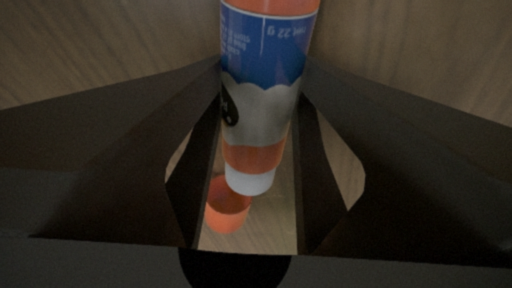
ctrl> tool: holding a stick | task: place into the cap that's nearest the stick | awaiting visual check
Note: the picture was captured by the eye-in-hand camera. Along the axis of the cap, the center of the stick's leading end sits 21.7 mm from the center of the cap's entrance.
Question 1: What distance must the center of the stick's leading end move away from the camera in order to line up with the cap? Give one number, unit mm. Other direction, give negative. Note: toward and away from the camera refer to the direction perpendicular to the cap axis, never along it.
2
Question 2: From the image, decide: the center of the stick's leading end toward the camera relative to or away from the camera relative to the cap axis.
Toward
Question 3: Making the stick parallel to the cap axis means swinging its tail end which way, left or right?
Right
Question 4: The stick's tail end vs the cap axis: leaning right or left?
Left
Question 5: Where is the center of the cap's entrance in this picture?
[229, 192]
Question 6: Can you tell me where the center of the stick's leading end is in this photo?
[249, 175]
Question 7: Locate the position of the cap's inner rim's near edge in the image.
[224, 212]
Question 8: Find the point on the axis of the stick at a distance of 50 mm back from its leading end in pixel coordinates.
[259, 90]
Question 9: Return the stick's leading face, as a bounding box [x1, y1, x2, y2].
[225, 157, 273, 196]
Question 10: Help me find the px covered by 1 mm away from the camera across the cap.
1.5
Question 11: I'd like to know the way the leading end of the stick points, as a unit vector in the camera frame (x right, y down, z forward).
[-0.09, 0.70, 0.71]
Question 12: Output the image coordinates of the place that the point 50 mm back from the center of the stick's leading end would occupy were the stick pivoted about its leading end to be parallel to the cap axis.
[270, 91]
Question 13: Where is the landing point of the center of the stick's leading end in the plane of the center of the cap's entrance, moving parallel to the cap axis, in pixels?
[243, 198]
